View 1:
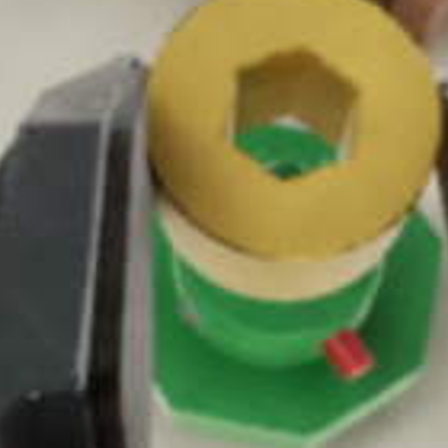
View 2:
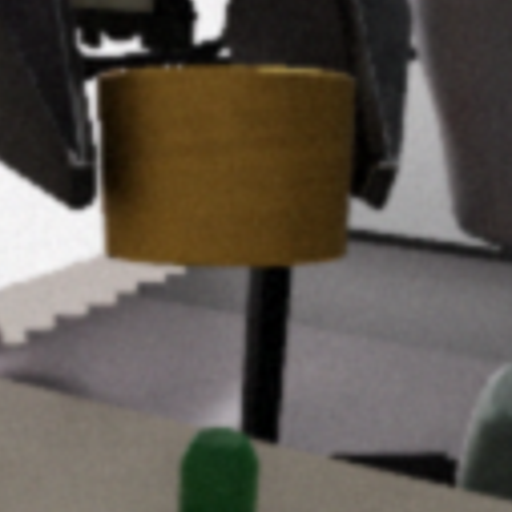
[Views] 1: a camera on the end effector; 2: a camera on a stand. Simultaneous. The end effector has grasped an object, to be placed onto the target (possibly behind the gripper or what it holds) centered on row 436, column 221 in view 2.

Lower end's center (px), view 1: x=281, y=173
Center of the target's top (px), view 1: x=286, y=185
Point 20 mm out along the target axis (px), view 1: x=296, y=102
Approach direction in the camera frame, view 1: [0.04, 0.48, 0.88]
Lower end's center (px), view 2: x=225, y=253
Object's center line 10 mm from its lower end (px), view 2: x=225, y=153
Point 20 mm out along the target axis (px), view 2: x=229, y=252
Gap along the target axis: 18.2 mm
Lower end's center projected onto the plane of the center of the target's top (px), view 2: x=217, y=411
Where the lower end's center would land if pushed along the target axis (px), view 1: x=273, y=242
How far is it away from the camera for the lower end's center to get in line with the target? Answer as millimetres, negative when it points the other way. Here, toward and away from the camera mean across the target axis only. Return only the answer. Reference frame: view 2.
-7.3
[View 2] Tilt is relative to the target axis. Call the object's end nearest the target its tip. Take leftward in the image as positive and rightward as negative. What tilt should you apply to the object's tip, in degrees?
2°
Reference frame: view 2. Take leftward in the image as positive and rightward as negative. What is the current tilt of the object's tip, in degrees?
-2°
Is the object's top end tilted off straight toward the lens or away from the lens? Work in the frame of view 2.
Away from the lens, 7 degrees.
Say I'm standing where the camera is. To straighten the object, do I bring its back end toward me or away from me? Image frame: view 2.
Toward
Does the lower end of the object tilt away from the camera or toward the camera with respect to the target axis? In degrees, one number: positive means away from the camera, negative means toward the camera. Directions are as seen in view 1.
+7
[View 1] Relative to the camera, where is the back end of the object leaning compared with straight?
Toward the camera
